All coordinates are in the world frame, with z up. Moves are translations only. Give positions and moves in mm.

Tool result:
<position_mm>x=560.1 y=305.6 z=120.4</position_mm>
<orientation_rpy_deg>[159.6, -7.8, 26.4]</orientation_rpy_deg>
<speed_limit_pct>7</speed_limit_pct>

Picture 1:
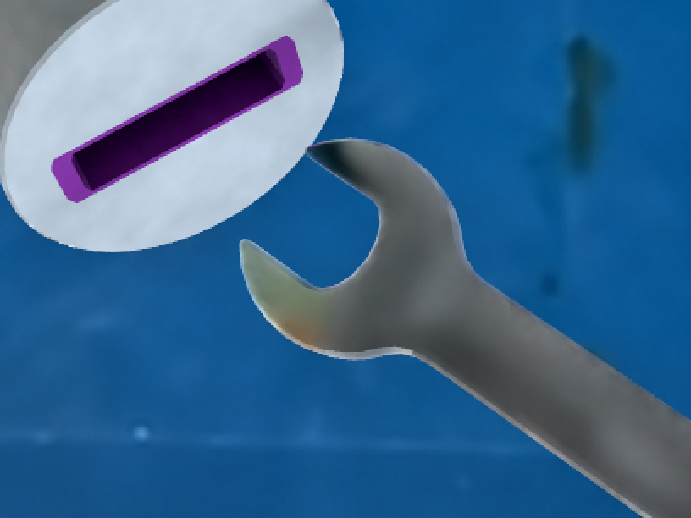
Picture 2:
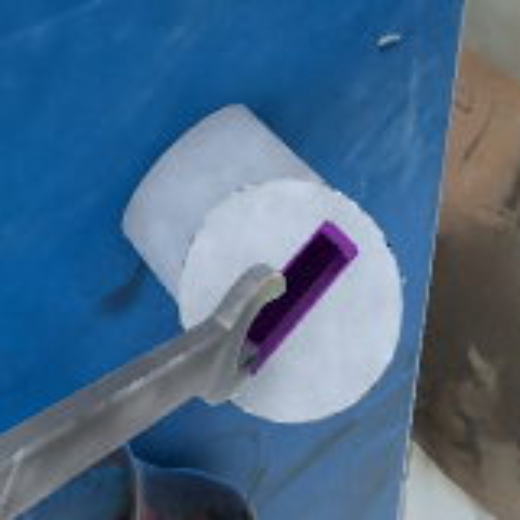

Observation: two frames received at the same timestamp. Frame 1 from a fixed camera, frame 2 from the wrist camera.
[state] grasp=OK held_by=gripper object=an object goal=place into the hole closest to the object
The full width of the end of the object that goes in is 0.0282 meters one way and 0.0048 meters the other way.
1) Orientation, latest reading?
[159.6, -7.8, 26.4]
